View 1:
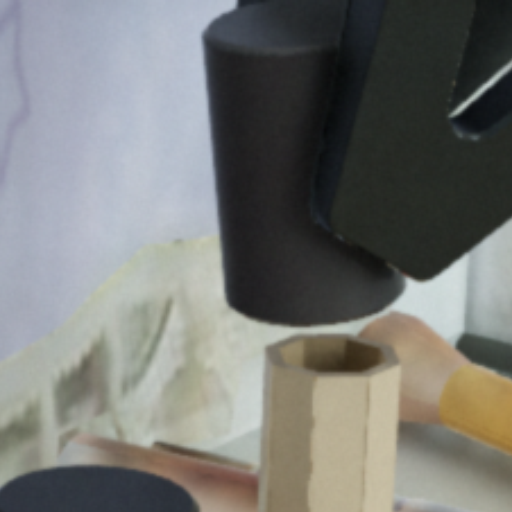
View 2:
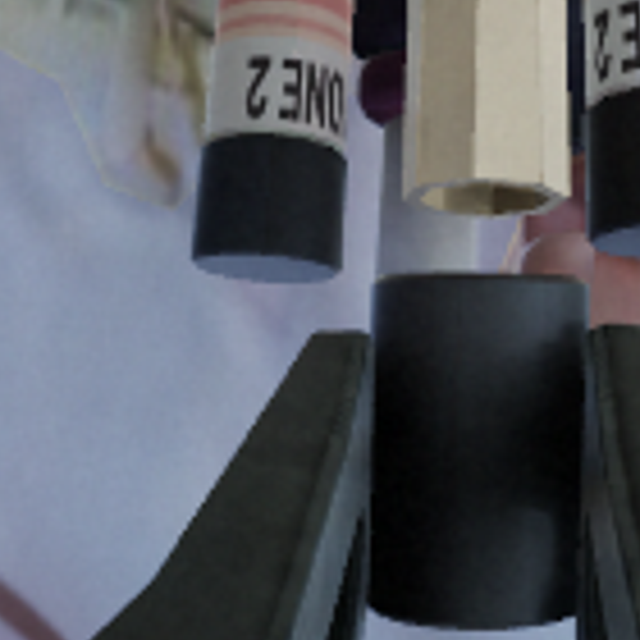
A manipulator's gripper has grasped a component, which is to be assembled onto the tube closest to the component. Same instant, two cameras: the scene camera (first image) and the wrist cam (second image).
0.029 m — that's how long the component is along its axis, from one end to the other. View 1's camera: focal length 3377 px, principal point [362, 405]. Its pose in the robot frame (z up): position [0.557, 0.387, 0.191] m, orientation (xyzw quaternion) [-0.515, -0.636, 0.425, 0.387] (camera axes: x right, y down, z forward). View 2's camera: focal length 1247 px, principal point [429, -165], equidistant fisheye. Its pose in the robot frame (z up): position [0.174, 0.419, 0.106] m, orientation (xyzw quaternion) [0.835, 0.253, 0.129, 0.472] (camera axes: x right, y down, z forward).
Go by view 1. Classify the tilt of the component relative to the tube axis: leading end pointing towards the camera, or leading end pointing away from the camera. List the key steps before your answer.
If it were straight, the component would be seen about 72° from end-on
It's seen about 69° from end-on
Its back end leans 72 - 69 = 3° towards the camera, so its leading end points away from the camera
Answer: Away
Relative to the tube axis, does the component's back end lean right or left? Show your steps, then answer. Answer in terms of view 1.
Leading end at [316, 295]
20 mm back along its center line: [301, 108]
If it were straight, that would be at [326, 105]
The difference has a component of 24.3 px left
At about 10.05 px/mm, that's 24.3 / 10.05 = 2.4 mm
Its back end leans asin(2.4 / 20) = 7° that way, so its leading end points right
Answer: Left
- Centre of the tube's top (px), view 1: [333, 355]
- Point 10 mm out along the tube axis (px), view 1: [338, 262]
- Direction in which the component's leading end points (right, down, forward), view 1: [0.07, 0.92, 0.39]
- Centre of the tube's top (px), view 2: [485, 200]
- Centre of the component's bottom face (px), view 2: [480, 278]
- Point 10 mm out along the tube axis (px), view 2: [484, 314]
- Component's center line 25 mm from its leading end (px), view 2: [474, 565]
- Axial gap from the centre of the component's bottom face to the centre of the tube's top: 6.5 mm
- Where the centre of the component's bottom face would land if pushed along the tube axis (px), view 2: [481, 206]
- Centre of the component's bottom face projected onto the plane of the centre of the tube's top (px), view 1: [313, 355]
